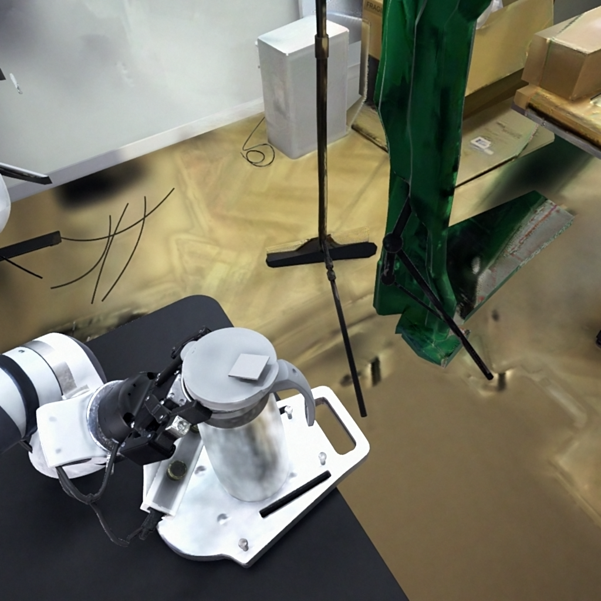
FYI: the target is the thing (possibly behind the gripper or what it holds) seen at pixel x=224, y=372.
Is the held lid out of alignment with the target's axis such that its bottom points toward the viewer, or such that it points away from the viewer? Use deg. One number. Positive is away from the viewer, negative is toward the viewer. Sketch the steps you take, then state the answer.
Bottom at (231, 370)
20 mm back along its center line: (228, 357)
If it were straight, that would be at (227, 359)
The difference has a component of 1.3 px away from the viewer
At about 0.91 px/mm, that's 1.3 / 0.91 = 1.4 mm
Its back end leans asin(1.4 / 20) = 4° that way, so its bottom points toward the viewer
So: -4
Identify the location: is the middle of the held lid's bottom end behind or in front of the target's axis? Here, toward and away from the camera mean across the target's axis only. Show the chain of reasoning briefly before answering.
Bottom at (231, 370), target at (224, 372)
Gap along the axis ≈ 4.5 mm
Pushed straight on, it lands at (232, 373)
Its miss has a component of 2.8 px toward the viewer
Scale that way ≈ 0.9 px/mm
Offset = 2.8 / 0.9 = 3.1 mm
So: in front
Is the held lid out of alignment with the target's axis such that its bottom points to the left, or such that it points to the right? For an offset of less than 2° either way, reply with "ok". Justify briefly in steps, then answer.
Bottom at (231, 370)
20 mm back along its center line: (228, 357)
If it were straight, that would be at (227, 359)
The difference has a component of 1.3 px to the right
At about 1.12 px/mm, that's 1.3 / 1.12 = 1.2 mm
Its back end leans asin(1.2 / 20) = 3° that way, so its bottom points to the left
So: left
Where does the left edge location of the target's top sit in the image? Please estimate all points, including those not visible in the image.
(180, 387)
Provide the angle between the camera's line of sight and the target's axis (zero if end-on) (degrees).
33°
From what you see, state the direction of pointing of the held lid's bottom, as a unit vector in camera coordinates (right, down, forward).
[0.02, 0.70, 0.72]
